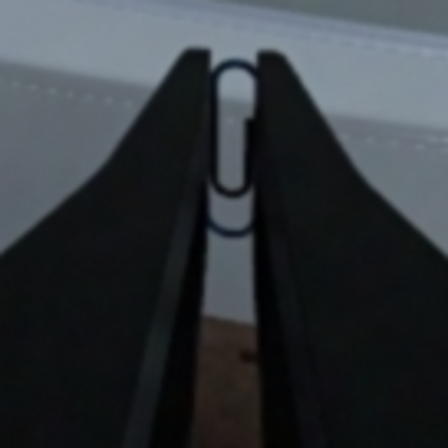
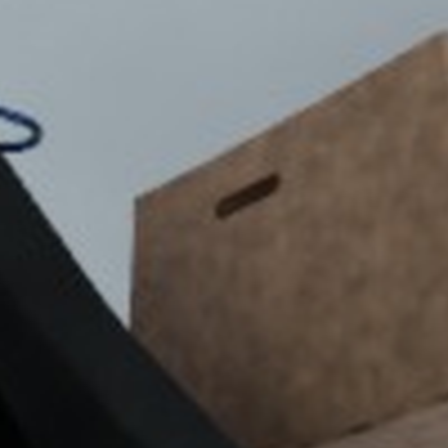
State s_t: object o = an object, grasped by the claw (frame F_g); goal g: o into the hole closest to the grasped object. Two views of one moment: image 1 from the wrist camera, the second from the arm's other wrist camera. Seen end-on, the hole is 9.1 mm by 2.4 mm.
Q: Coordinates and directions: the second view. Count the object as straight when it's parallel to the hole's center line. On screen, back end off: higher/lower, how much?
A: Lower, 7.9°
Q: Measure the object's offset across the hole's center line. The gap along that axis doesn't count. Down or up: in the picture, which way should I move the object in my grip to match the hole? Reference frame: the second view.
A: up
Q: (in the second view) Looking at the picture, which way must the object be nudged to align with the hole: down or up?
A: Up
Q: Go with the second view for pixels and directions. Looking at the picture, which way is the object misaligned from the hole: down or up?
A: Down
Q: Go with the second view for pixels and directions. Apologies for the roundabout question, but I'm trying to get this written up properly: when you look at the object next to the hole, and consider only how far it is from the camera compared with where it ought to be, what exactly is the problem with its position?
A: It's too far from the camera
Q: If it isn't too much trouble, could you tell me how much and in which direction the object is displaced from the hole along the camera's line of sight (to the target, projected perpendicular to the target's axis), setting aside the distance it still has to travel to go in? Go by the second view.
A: 9 mm away from the camera
